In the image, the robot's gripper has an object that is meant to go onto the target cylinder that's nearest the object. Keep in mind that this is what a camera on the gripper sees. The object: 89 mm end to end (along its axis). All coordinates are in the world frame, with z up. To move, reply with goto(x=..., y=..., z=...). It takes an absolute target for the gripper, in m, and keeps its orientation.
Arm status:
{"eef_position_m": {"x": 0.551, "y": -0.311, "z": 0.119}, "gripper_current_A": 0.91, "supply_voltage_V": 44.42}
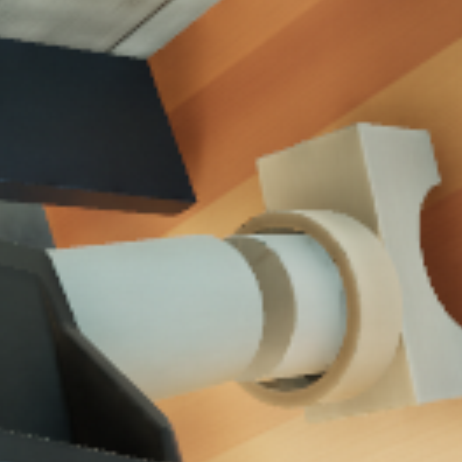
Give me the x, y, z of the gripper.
{"x": 0.551, "y": -0.311, "z": 0.119}
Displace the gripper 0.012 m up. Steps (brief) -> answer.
Now at {"x": 0.551, "y": -0.311, "z": 0.119}
Move by {"x": 0.000, "y": 0.000, "z": 0.012}
x: 0.551 + 0.000 = 0.551
y: -0.311 + 0.000 = -0.311
z: 0.119 + 0.012 = 0.131
So: goto(x=0.551, y=-0.311, z=0.131)
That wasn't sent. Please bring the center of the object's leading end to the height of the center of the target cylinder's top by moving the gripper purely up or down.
goto(x=0.551, y=-0.311, z=0.110)
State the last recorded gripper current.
0.91 A
